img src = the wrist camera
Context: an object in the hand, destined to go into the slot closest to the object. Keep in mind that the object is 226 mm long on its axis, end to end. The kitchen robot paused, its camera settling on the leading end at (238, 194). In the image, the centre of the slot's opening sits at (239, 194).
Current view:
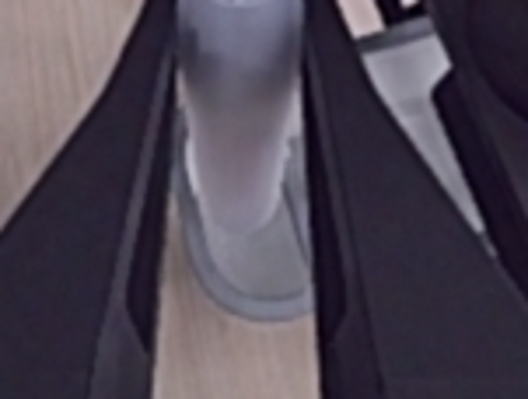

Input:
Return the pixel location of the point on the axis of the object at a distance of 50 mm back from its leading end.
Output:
(238, 144)
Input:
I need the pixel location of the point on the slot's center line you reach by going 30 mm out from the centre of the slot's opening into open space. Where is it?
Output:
(238, 177)
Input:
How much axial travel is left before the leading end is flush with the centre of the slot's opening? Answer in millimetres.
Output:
Can't tell exactly from nearly end-on: about 6 to 35 mm. A side view would settle it.
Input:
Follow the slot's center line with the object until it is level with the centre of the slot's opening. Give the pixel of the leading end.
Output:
(238, 200)
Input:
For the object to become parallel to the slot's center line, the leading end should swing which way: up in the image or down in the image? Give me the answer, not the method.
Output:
up
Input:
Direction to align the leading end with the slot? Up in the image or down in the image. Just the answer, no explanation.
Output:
up
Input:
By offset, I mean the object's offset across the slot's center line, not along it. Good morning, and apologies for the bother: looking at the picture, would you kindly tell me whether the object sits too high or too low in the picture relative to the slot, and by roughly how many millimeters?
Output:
Too low, by 1.8 mm
